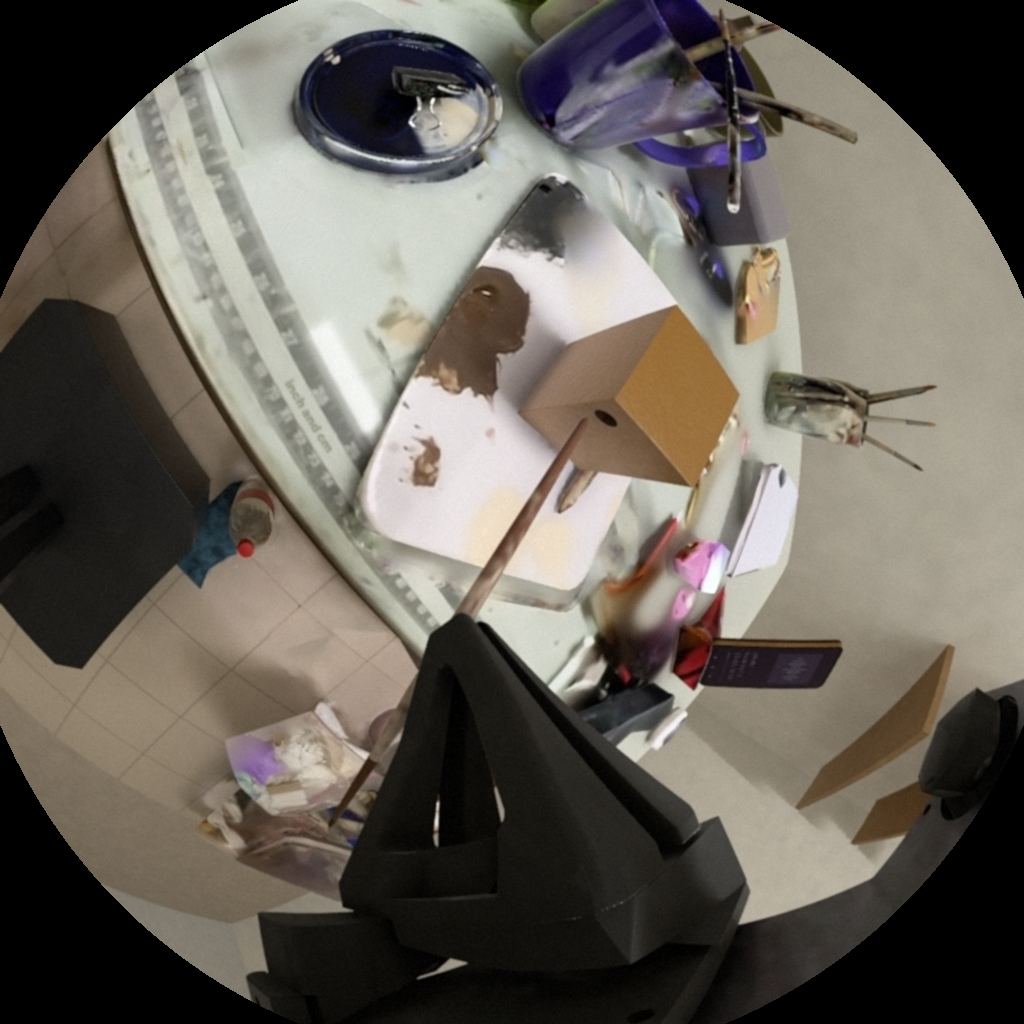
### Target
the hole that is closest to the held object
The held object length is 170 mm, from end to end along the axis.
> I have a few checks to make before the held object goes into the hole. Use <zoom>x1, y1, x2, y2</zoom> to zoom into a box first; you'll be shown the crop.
<zoom>530, 340, 670, 480</zoom>
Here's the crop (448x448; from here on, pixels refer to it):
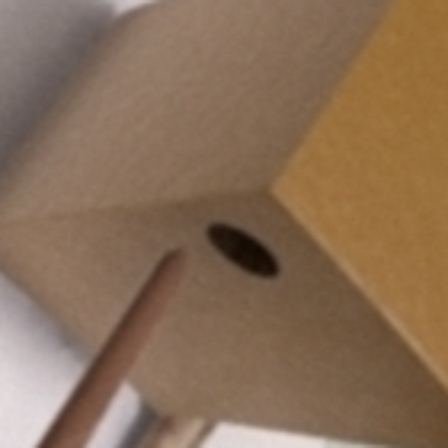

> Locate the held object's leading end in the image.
[180, 251]

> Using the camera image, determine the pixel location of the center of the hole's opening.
[242, 250]

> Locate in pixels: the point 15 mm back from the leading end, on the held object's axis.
[106, 374]

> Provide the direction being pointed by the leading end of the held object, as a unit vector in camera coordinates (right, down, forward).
[0.53, -0.84, 0.13]

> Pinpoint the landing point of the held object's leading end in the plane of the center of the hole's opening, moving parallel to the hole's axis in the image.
[199, 223]
